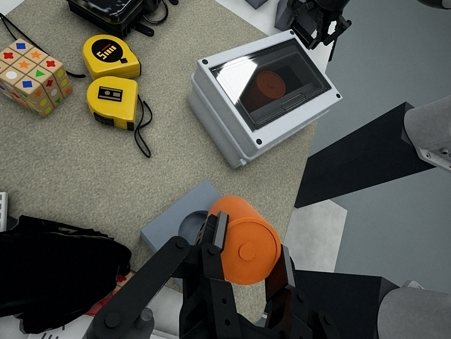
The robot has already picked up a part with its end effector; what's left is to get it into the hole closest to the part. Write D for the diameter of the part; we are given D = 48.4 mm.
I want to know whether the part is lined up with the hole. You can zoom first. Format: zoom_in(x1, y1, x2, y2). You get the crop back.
zoom_in(160, 140, 310, 290)
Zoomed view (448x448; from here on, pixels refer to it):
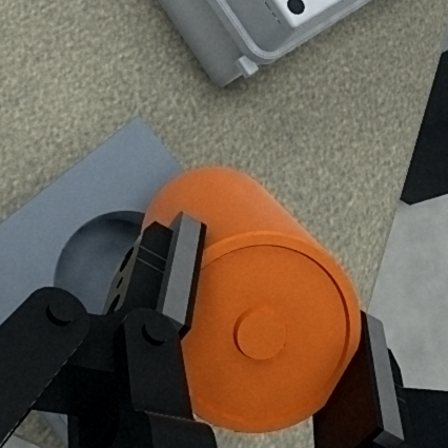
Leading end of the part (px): (211, 237)
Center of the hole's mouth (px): (126, 283)
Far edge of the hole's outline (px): (190, 259)
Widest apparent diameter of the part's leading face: 143 px
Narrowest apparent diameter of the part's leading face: 137 px
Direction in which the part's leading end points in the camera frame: [-0.12, -0.08, 0.99]
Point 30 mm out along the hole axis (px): (148, 275)
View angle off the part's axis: 18°
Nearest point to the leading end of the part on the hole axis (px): (150, 275)
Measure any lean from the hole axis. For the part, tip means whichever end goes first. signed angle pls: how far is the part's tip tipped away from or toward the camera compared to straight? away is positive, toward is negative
+19°
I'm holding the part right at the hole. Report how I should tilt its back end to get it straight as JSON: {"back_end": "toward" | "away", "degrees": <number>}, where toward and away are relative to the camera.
{"back_end": "away", "degrees": 19}
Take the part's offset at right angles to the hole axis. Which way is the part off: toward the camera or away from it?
Away from the camera, 24.6 mm.
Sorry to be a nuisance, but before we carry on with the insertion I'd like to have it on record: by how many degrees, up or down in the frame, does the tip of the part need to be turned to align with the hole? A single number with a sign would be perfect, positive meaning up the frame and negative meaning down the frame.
-18°
